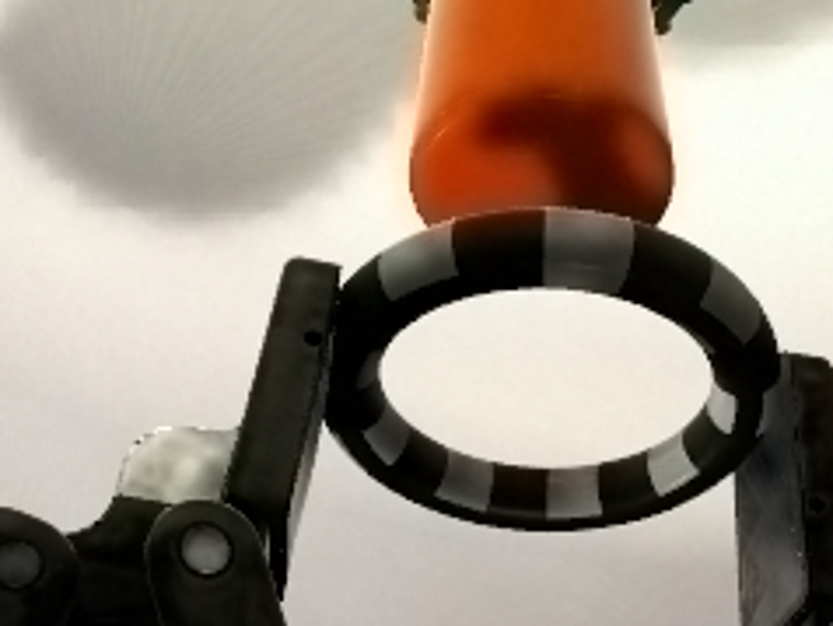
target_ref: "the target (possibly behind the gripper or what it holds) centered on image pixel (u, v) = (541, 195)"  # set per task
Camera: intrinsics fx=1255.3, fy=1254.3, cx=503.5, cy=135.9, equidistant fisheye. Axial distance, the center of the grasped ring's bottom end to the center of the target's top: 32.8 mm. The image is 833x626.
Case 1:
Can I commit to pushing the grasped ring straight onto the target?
Yes. It's lined up and straight, so slide it straight on.
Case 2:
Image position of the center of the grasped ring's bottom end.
(546, 360)
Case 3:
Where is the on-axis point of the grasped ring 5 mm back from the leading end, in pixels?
(545, 390)
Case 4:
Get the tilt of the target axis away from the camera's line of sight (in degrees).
44.1°
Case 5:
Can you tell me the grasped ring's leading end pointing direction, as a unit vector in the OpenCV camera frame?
[0.04, -0.64, 0.76]
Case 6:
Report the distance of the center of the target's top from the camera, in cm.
18.8 cm
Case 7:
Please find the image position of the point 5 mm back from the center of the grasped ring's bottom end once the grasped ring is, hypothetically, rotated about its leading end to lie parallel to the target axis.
(546, 390)
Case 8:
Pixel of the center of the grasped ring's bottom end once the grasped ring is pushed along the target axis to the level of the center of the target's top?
(545, 186)
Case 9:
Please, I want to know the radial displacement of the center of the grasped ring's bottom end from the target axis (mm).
2 mm
